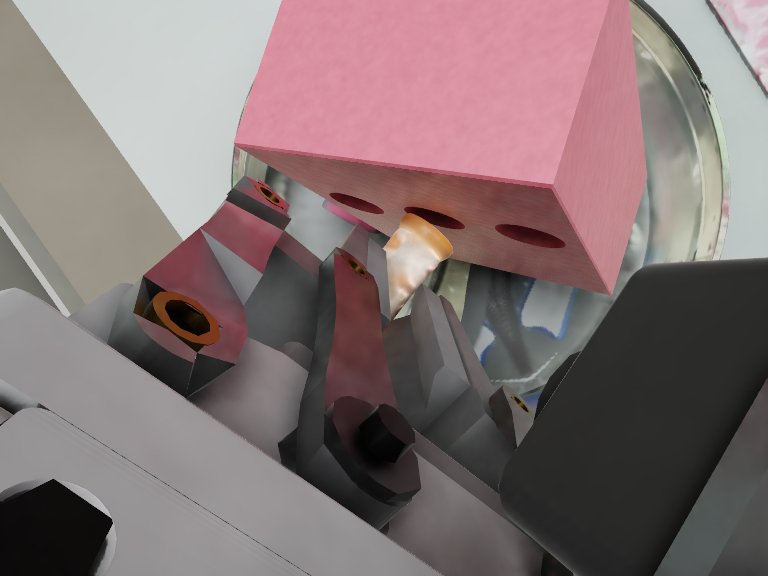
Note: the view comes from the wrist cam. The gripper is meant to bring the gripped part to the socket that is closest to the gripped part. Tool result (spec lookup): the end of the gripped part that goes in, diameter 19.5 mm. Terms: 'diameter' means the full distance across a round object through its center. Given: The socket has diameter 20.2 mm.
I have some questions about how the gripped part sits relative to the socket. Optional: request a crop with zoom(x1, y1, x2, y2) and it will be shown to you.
zoom(360, 210, 490, 340)
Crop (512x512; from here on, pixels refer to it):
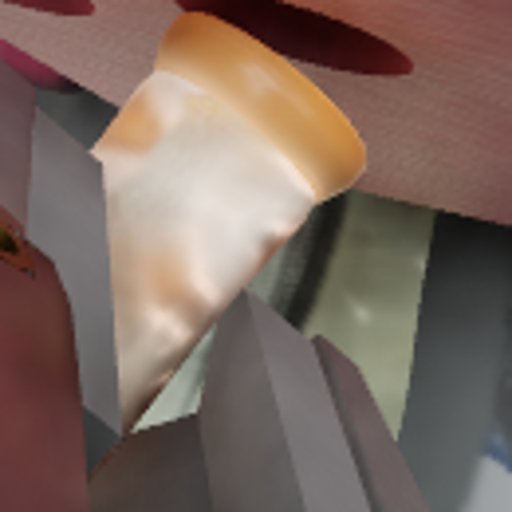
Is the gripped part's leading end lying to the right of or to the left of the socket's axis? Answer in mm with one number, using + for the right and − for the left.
0.0
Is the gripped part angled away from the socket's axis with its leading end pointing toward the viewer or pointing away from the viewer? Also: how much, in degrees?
3.7 degrees away
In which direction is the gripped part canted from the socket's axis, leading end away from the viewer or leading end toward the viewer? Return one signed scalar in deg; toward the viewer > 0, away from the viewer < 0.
-3.7
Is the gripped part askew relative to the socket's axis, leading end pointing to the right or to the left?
right
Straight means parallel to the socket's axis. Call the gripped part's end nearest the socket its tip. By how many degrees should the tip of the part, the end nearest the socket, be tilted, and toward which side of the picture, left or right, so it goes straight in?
21.2° to the left
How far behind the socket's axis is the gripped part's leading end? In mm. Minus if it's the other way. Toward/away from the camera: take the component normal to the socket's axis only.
0.2
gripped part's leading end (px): (275, 87)
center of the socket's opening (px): (292, 33)
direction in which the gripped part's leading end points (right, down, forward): [0.63, -0.77, 0.08]
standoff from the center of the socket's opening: 4.6 mm
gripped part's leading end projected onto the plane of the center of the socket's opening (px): (292, 33)
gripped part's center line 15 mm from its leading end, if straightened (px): (219, 263)
